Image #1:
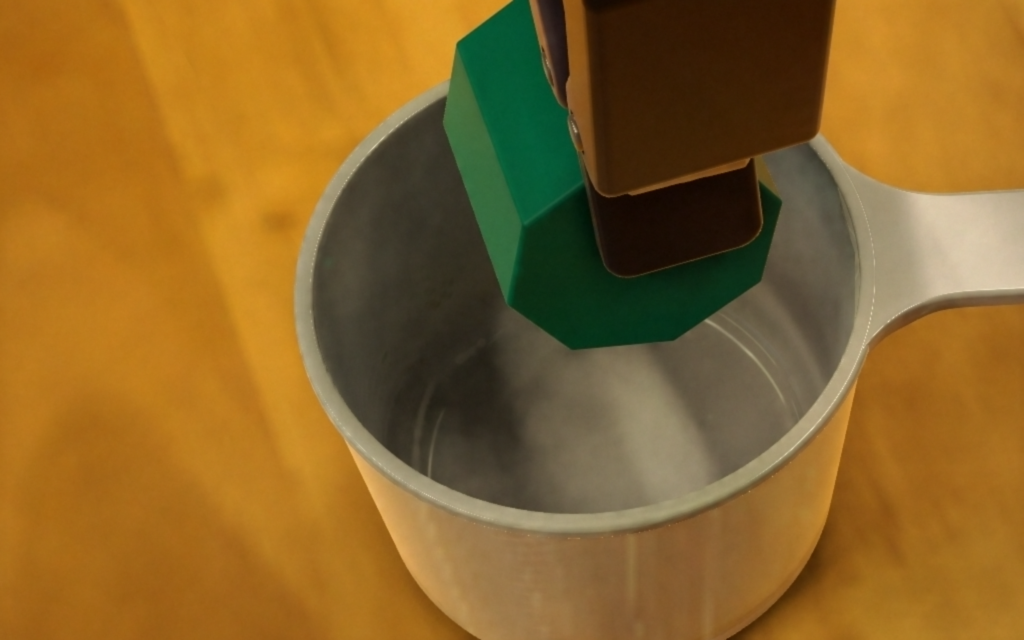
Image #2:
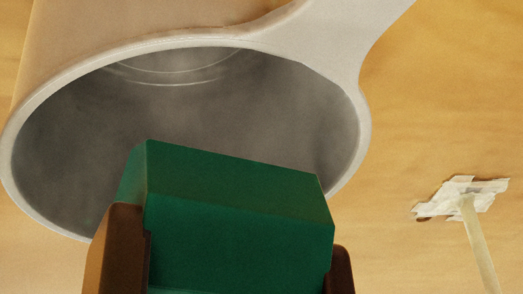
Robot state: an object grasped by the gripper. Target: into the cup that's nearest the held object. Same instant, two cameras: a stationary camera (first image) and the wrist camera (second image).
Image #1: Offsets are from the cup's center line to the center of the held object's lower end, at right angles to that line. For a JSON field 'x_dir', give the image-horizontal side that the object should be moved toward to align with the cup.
left
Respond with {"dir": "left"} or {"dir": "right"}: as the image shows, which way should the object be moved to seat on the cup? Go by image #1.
{"dir": "left"}
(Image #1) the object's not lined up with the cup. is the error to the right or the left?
to the right
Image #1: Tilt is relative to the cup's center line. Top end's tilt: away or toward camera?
away
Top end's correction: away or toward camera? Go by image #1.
toward
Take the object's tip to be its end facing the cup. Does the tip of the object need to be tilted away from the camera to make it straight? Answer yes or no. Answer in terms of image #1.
yes
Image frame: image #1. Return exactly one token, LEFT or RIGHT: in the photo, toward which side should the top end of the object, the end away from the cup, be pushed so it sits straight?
LEFT
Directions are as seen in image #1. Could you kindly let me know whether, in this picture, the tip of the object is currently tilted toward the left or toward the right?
The tip is tilted toward the left.
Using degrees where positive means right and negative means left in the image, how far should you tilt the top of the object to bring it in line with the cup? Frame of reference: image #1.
-15°
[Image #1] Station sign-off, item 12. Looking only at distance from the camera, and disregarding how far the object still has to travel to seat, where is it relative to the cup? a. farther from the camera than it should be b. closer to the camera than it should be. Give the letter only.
b
